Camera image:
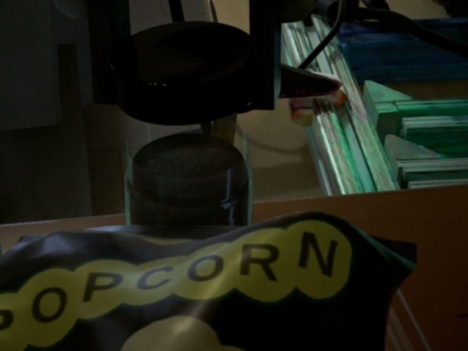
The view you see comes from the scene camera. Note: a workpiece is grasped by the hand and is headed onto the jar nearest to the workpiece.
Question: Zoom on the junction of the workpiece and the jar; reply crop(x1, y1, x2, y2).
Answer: crop(0, 0, 240, 240)
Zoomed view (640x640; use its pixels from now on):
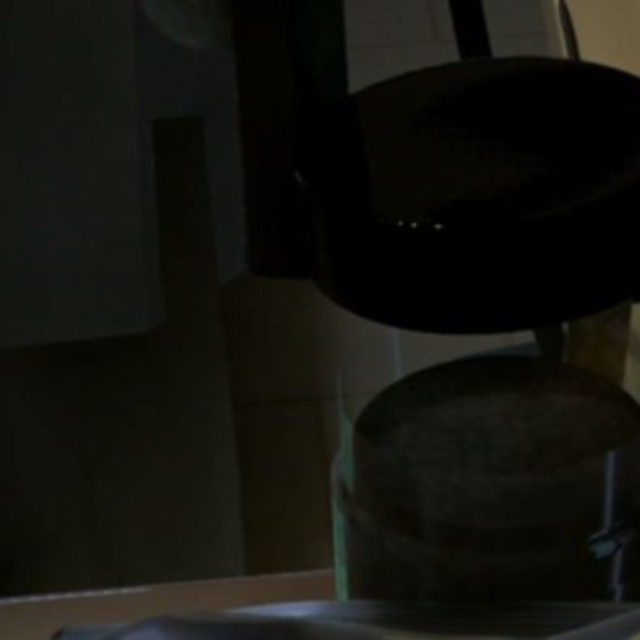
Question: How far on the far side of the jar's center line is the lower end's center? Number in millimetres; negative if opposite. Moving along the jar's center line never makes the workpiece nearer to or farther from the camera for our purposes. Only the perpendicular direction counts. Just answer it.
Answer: -1
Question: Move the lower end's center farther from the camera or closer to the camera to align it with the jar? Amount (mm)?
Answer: Farther, 1 mm
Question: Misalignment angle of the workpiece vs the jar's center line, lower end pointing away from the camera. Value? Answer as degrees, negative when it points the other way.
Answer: -2.9
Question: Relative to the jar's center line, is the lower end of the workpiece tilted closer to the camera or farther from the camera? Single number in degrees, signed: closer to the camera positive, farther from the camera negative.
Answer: 2.9
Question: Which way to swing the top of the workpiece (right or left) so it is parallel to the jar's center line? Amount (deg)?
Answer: Right, 4.5 degrees
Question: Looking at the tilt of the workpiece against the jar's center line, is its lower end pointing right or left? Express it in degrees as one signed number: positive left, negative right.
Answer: -4.5
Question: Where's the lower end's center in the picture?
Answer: (499, 238)
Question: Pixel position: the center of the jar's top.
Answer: (502, 437)
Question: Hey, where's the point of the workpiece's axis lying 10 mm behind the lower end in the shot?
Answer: (490, 160)
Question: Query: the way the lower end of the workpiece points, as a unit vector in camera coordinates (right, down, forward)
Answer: [0.07, 0.84, 0.54]
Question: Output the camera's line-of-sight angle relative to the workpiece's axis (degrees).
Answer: 62.1 degrees
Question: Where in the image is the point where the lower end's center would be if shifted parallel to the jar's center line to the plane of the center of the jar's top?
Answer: (503, 440)
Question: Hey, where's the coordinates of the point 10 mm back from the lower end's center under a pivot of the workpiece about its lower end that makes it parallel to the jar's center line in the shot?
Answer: (497, 162)
